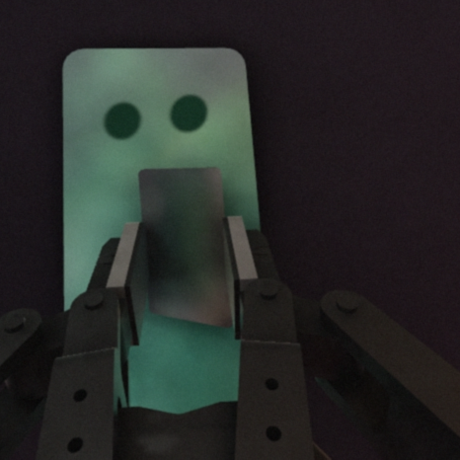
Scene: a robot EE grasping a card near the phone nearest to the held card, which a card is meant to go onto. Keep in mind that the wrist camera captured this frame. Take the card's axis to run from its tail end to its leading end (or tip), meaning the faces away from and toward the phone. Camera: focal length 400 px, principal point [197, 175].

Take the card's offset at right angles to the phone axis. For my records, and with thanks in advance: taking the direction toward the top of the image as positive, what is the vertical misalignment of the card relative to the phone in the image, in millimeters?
-1.4 mm
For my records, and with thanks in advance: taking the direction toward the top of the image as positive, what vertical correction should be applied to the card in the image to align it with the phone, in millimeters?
+1.4 mm
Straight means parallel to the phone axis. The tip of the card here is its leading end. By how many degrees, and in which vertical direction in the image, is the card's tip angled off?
13° up
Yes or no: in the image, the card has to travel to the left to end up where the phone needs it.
Yes
